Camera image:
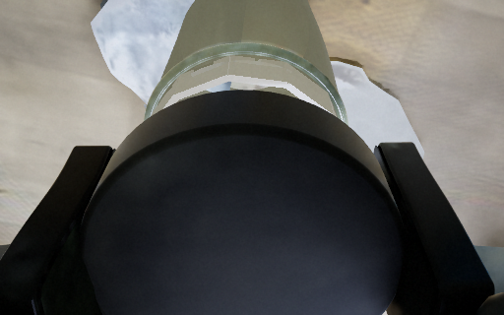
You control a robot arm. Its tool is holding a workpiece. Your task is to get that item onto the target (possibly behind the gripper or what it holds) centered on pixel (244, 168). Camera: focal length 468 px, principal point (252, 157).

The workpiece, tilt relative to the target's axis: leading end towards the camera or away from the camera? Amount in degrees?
Away, 6 degrees

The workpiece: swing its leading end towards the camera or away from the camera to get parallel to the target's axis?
Towards

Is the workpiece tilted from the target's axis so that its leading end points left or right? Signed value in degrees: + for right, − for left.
-1

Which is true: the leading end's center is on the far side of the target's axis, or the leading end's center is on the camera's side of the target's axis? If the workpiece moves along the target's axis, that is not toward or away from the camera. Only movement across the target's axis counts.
Camera's side

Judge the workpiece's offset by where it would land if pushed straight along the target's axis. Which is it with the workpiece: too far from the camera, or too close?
Too close to the camera, 3.3 mm.

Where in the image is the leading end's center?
(244, 221)

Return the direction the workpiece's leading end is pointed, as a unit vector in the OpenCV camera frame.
[0.00, -0.49, 0.87]

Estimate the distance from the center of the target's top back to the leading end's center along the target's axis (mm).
20.0 mm

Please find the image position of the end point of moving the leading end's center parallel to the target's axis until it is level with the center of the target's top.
(247, 156)
